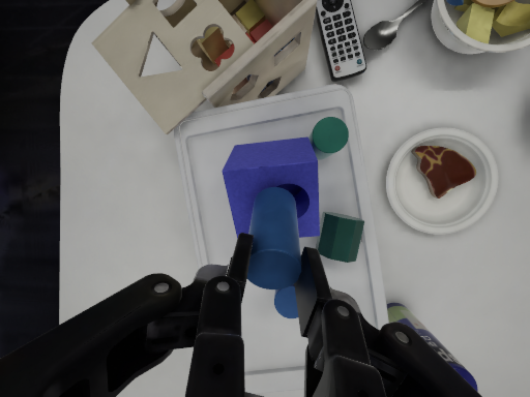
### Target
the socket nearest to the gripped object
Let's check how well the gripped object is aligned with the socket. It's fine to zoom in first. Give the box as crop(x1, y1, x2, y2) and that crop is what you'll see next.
crop(210, 140, 340, 270)
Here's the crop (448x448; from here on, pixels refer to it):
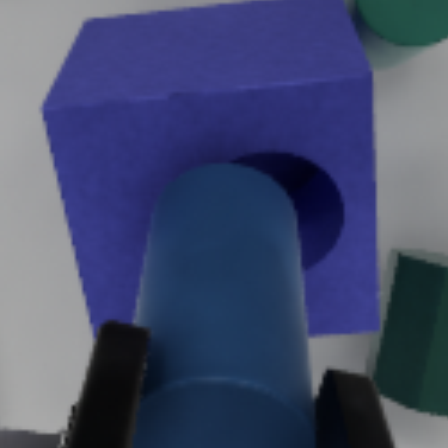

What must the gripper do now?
Swing the gripped object's tail end 3° nearer to the camera, pivoting on its leading end. Shift the gripped object 9.4 mm to the right and 1.0 mm further from the camera. Then push it straight in.

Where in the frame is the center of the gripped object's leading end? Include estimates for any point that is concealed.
[223, 224]

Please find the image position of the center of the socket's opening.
[269, 217]

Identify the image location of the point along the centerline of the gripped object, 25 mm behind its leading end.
[221, 301]

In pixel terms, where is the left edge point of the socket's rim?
[195, 220]

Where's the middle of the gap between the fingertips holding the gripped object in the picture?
[222, 396]

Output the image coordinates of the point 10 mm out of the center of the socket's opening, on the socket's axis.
[271, 243]

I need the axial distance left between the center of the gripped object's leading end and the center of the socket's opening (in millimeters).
3.8

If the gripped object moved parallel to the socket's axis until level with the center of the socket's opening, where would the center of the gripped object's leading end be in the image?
[224, 214]

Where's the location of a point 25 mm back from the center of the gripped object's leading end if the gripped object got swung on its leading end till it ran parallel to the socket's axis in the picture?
[222, 295]
